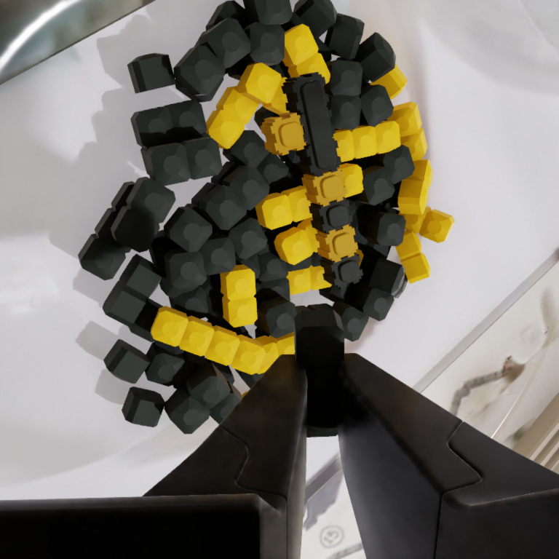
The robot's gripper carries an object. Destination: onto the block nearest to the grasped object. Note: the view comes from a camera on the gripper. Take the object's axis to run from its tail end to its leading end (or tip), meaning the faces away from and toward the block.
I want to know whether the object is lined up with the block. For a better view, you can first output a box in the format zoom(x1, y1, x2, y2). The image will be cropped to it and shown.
zoom(150, 210, 420, 480)
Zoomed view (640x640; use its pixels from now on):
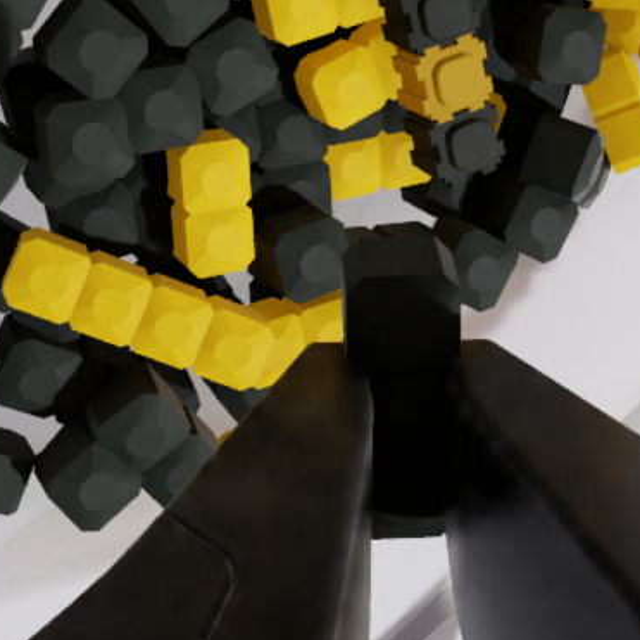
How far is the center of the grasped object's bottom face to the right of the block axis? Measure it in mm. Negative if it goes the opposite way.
0
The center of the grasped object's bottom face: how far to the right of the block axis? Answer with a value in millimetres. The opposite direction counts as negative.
0
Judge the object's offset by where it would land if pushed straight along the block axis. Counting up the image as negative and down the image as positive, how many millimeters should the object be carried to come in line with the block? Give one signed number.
-2 mm
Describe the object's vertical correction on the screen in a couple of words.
Move it up
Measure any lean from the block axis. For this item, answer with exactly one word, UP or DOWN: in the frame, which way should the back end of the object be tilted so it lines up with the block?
UP
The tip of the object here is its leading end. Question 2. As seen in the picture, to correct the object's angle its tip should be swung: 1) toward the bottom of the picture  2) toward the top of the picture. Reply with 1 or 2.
1
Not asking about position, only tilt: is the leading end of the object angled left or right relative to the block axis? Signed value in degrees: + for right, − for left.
21
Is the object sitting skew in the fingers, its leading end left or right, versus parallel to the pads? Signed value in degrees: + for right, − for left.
0
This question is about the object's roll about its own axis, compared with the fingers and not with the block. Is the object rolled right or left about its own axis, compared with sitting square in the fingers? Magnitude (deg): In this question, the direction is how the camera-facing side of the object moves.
left, 1 deg
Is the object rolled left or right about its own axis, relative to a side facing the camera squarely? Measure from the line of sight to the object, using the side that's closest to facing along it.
right
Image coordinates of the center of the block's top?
(221, 211)
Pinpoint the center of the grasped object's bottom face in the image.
(396, 368)
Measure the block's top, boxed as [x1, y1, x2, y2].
[182, 141, 258, 279]
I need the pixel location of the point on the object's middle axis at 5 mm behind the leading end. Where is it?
(401, 401)
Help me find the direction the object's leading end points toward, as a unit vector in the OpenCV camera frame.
[-0.03, -0.38, 0.92]
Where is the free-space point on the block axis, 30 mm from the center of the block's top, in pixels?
(341, 303)
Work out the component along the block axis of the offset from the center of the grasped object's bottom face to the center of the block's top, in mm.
40 mm
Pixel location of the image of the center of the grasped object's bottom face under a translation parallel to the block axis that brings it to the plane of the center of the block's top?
(225, 231)
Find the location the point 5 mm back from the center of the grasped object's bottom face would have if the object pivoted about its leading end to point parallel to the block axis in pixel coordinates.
(425, 391)
